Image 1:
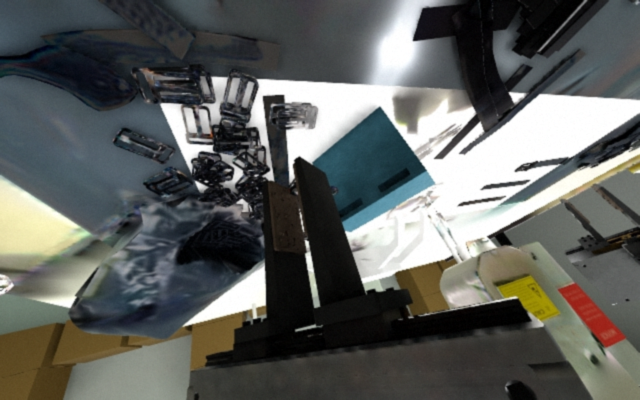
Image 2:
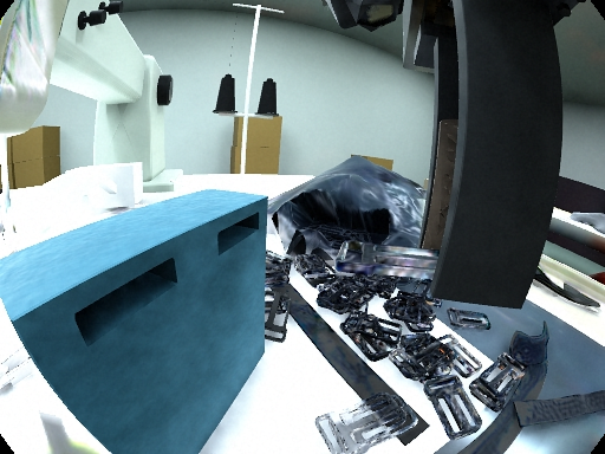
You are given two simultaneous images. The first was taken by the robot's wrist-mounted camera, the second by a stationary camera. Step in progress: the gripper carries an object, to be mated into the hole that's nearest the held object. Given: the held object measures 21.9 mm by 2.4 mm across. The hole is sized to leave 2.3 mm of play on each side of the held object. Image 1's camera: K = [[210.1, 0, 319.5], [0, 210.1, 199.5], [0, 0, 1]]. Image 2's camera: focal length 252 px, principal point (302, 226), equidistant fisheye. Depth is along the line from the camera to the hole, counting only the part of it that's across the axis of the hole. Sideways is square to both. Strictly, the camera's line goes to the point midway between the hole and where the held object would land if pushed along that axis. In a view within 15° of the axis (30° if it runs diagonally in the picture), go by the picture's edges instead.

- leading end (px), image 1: (328, 196)
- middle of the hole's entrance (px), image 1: (349, 208)
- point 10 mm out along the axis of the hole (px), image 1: (343, 205)
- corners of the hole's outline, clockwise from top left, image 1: (336, 212), (360, 197), (363, 204), (339, 219)
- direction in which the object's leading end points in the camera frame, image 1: [0.62, 0.21, 0.76]
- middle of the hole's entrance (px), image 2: (241, 230)
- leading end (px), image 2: (339, 253)
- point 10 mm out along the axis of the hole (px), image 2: (269, 236)
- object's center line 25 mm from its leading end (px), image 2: (425, 261)
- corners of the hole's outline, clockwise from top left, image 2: (217, 232), (259, 211), (258, 229), (218, 256)
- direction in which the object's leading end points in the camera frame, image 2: [-0.96, -0.09, 0.25]
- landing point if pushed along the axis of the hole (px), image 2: (239, 233)
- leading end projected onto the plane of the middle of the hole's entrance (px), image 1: (350, 207)
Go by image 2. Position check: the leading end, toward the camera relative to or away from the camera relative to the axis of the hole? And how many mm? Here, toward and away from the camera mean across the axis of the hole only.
toward, 0.6 mm
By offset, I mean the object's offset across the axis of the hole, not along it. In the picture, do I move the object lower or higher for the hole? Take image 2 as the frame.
Move it higher in the picture.
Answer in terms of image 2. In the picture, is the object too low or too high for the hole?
It's too low in the picture.
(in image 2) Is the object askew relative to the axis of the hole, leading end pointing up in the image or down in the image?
down
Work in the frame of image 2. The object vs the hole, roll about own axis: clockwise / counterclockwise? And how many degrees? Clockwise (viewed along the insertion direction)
clockwise, 4 degrees
